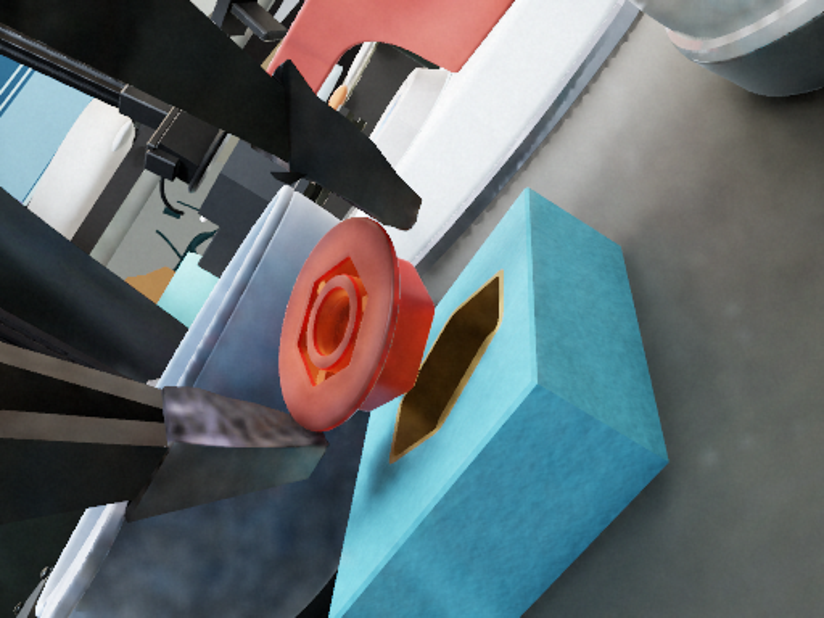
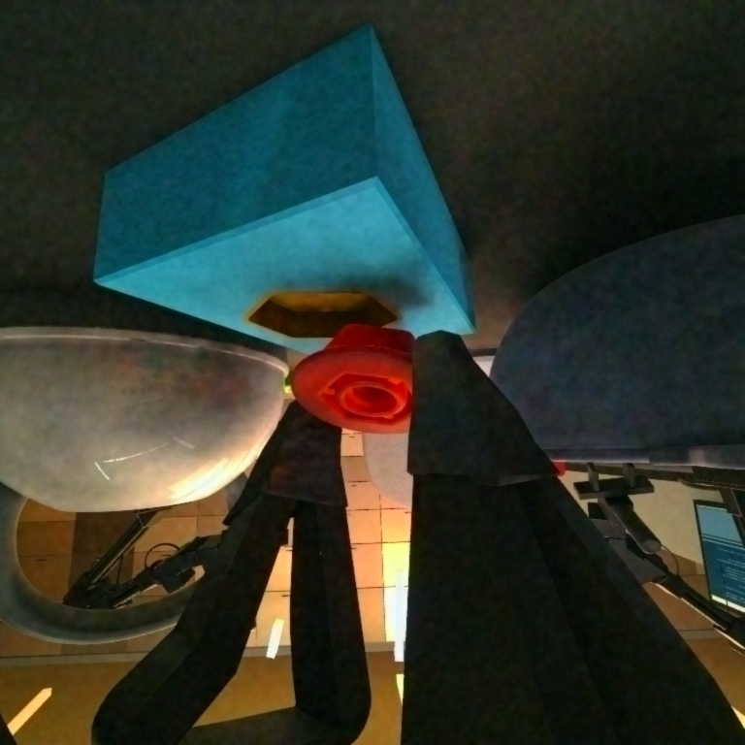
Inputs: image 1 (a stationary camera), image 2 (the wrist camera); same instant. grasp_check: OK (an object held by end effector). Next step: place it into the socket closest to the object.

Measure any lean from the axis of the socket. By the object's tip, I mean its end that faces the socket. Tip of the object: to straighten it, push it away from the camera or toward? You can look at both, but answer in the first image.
Toward

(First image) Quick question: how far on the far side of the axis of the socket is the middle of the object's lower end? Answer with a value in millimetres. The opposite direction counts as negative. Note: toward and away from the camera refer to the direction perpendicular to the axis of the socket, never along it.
14

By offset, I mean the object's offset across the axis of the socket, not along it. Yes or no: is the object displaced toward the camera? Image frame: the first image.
No

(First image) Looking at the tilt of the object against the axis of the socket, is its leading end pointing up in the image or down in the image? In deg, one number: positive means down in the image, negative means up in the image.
-13

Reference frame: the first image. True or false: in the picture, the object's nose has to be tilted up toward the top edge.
False
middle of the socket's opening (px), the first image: (446, 365)
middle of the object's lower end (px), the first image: (390, 336)
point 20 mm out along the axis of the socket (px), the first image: (340, 303)
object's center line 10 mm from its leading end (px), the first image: (341, 324)
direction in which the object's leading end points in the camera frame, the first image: [0.82, 0.23, 0.53]
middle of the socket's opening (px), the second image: (324, 319)
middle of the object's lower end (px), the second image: (375, 358)
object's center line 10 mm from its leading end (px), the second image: (371, 392)
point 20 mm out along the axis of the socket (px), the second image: (325, 407)
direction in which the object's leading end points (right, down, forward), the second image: [0.11, -0.82, 0.56]
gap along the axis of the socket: 8 mm
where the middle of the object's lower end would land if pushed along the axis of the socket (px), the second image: (374, 328)
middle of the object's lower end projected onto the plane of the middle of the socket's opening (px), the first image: (427, 358)

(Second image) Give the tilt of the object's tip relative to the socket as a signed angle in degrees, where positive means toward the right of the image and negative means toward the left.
+10°

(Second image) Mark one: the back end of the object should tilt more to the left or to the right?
right
